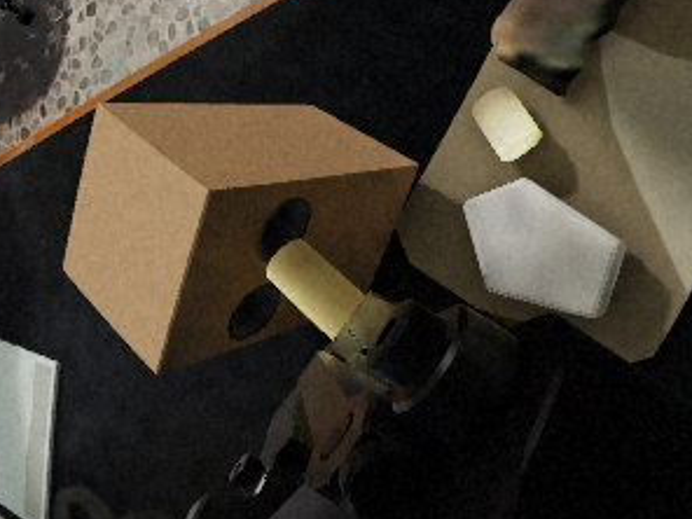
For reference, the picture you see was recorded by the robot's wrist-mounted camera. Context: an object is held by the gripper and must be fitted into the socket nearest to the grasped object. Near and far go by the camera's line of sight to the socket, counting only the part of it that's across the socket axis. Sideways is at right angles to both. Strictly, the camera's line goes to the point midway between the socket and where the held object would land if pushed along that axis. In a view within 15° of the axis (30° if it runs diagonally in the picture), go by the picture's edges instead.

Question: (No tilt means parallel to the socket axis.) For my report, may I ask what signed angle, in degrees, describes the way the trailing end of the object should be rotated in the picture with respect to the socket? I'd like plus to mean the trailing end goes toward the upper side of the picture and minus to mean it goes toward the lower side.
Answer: +6°
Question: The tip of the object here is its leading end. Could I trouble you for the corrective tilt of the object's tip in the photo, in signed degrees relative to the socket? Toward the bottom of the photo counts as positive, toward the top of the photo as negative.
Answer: +6°
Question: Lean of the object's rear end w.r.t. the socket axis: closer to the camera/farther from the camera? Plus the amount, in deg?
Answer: 4° farther
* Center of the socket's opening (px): [283, 230]
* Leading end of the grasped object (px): [286, 259]
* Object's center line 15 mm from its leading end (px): [324, 295]
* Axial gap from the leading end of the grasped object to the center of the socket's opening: 6 mm
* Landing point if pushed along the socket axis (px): [269, 246]
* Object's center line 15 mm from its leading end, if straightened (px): [327, 289]
